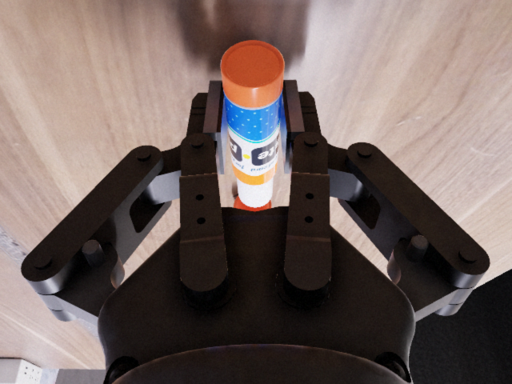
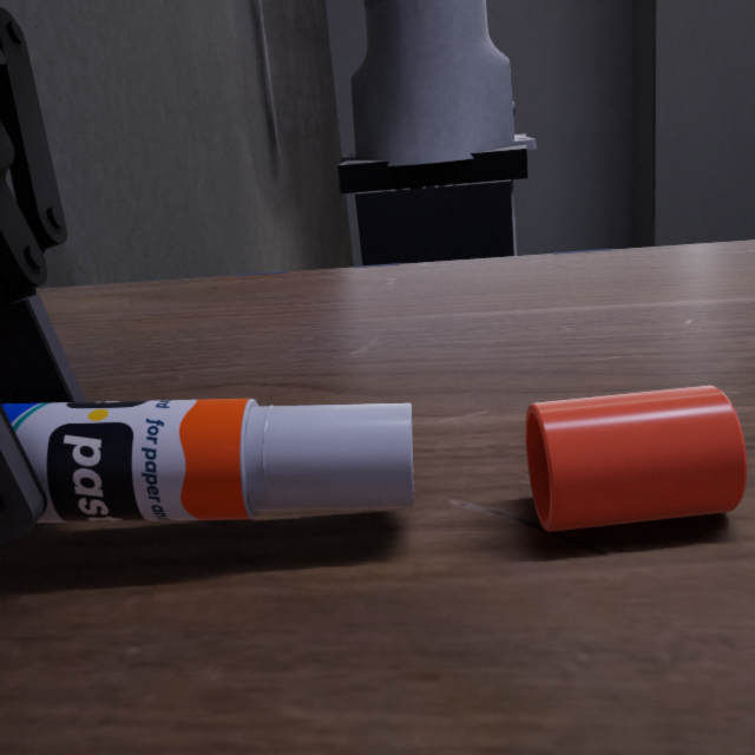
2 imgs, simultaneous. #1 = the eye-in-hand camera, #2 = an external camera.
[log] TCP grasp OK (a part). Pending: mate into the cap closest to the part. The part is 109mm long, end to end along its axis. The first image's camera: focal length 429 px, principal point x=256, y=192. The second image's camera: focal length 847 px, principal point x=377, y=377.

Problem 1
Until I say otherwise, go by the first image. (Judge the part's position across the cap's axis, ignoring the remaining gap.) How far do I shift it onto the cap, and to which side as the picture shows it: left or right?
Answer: 3.0 mm to the left
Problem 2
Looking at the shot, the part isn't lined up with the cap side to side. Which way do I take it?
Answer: Left
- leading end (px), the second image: x=412, y=455
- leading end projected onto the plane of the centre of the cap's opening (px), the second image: x=533, y=442
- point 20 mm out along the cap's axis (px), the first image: x=250, y=190
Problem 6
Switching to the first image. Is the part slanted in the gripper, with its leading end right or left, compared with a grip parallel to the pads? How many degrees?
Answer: 0 deg
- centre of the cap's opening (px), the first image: x=252, y=205
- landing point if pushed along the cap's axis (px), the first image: x=257, y=210
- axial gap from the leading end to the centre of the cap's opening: 24.0 mm
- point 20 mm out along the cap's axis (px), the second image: x=435, y=478
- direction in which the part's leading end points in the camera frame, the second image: [1.00, -0.02, -0.04]
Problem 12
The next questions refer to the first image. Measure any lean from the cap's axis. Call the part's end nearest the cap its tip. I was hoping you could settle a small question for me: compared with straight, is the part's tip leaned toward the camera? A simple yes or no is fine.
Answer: No
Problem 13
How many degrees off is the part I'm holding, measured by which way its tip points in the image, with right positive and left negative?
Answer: -3°
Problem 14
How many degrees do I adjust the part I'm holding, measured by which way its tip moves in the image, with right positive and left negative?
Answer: 3°
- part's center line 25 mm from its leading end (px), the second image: x=286, y=457
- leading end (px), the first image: x=255, y=191
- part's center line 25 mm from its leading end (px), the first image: x=254, y=171
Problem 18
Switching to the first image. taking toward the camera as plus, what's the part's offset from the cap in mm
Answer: +4.2 mm
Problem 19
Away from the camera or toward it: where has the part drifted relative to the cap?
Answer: Toward it
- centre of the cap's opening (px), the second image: x=537, y=467
